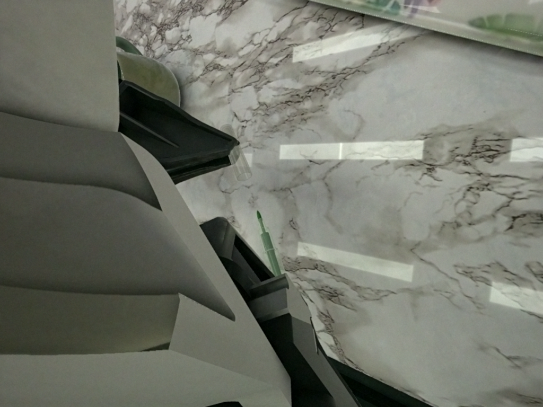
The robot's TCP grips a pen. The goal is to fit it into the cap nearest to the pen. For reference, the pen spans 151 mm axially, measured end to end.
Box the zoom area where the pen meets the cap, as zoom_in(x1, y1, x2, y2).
zoom_in(210, 170, 310, 270)
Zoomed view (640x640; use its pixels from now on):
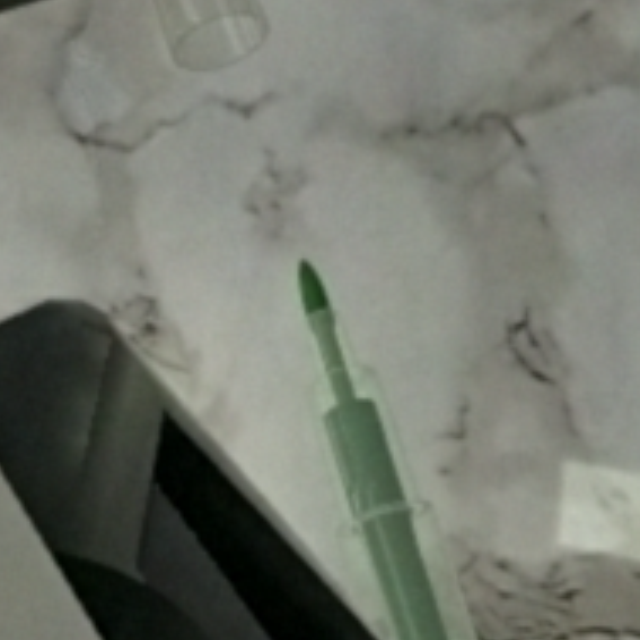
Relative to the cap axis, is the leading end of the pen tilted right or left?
right
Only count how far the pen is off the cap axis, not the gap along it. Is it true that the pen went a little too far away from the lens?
Yes
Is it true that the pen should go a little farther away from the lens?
No
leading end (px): (302, 259)
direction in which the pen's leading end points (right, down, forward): [-0.29, -0.87, 0.39]
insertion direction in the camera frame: [-0.36, -0.85, 0.39]
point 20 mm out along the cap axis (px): (288, 214)
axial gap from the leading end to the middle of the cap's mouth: 22.1 mm
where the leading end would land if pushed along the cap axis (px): (229, 72)
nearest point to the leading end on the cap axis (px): (296, 233)
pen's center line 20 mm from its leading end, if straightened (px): (374, 444)
